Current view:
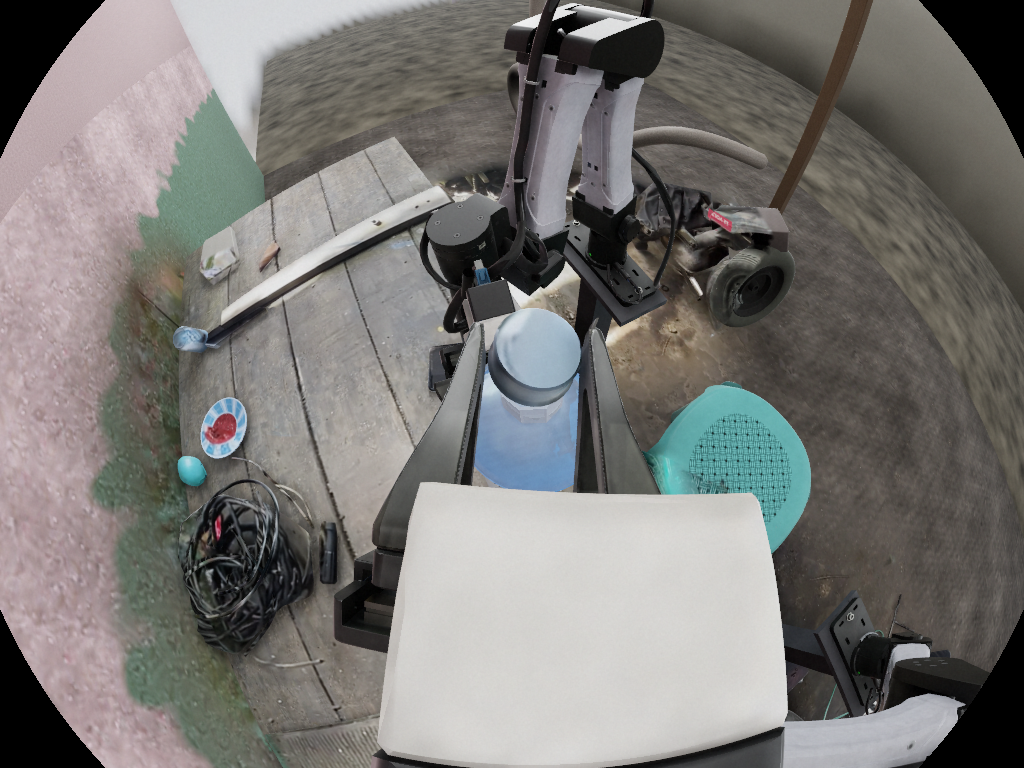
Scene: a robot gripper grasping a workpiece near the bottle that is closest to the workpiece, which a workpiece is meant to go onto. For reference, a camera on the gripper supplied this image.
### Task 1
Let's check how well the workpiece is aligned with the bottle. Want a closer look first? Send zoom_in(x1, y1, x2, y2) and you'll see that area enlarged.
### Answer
zoom_in(440, 300, 600, 460)
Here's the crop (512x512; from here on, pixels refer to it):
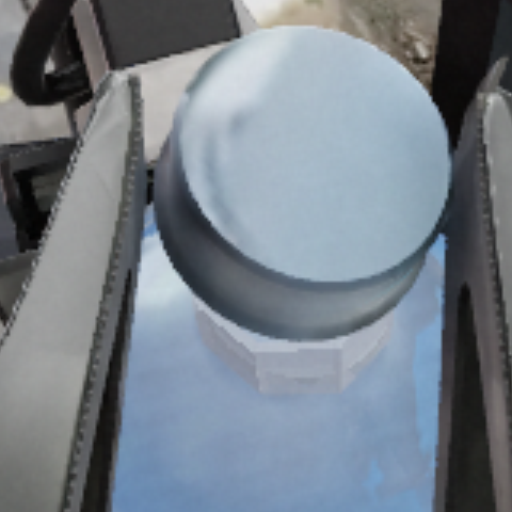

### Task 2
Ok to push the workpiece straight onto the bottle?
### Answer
No. Tilt the workpiece's top 12° left and 10° to the far side, pivoting on its lower end. Then guide it straight on.
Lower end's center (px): [292, 206]
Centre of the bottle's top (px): [292, 254]
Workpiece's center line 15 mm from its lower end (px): [318, 164]
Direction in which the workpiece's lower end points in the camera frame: [-0.14, 0.26, 0.96]
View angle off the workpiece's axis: 21°
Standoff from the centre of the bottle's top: 13.5 mm
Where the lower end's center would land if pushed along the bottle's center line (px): [295, 254]
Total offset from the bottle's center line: 0.4 mm
